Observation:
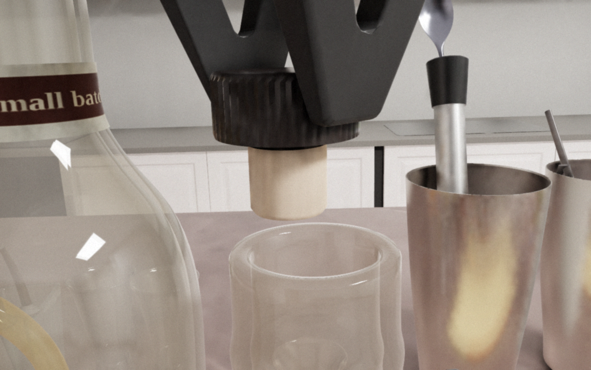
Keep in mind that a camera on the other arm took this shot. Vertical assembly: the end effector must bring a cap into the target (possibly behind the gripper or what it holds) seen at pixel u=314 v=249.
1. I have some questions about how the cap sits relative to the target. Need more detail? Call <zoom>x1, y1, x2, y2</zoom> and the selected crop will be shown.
<zoom>130, 0, 430, 300</zoom>
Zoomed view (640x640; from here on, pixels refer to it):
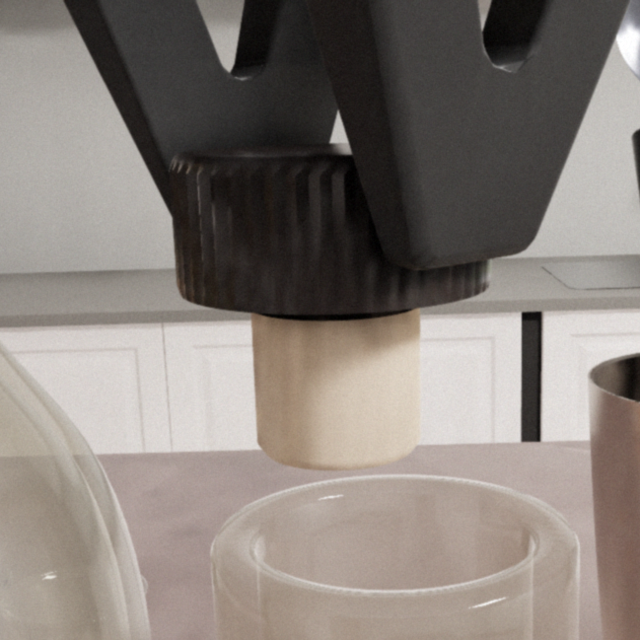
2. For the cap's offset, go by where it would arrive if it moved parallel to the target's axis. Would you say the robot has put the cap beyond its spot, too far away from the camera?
Yes
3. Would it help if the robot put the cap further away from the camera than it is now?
No
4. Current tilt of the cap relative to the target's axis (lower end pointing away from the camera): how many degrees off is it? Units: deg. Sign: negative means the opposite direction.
0.8
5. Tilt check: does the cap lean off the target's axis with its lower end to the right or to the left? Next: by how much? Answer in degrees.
Left, 0.4°
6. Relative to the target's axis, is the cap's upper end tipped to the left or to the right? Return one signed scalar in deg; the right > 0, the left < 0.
0.4
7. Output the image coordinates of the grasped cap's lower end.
(339,446)
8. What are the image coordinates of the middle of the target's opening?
(393,530)
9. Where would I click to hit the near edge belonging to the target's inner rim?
(399,589)
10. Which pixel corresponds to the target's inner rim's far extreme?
(389,485)
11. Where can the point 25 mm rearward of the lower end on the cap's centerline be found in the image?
(331,175)
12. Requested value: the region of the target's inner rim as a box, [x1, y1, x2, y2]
[253, 485, 534, 589]
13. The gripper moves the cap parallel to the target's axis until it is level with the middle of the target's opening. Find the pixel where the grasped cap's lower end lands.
(340,478)
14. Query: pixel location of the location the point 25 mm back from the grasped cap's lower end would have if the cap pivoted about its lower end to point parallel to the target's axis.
(329,175)
